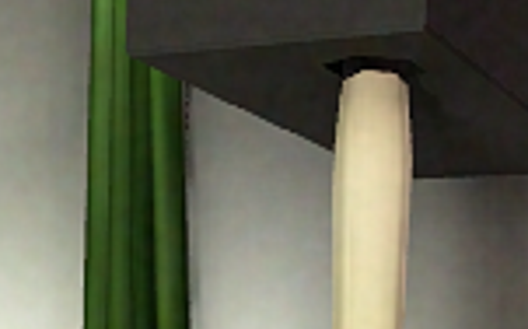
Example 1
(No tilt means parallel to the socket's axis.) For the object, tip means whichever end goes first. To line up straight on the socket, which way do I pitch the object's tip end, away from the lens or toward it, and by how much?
Toward the lens, 10.8°
